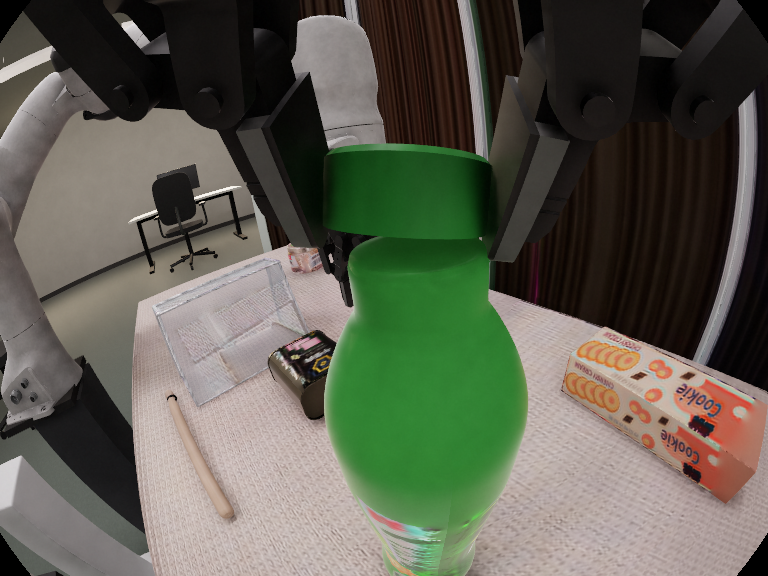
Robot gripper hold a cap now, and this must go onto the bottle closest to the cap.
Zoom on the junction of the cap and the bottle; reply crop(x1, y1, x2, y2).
crop(280, 110, 540, 370)
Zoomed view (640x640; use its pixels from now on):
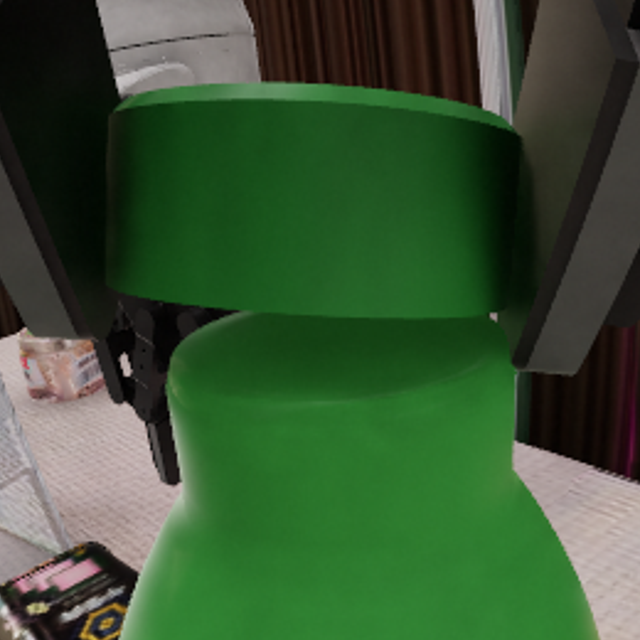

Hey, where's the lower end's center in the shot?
x=307, y=284

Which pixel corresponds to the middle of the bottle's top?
x=338, y=339

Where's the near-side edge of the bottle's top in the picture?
x=347, y=409

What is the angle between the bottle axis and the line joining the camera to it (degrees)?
71

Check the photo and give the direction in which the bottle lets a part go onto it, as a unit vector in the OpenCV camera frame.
[0.11, 0.90, 0.43]

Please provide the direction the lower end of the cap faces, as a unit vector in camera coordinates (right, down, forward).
[-0.04, 0.95, 0.31]

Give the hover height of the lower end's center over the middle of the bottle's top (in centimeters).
0.4

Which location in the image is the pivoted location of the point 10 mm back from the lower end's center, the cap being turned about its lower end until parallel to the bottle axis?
x=297, y=185

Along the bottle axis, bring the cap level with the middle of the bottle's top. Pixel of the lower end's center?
x=310, y=326

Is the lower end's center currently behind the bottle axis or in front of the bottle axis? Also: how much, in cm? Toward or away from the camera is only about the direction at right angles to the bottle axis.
0.5 cm behind

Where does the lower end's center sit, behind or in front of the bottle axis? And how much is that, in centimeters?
0.5 cm behind

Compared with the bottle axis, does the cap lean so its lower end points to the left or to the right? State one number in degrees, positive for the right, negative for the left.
-8

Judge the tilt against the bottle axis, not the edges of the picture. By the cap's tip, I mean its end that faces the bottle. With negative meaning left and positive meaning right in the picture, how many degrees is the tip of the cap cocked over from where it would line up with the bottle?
-8°

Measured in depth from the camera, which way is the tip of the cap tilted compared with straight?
Toward the camera
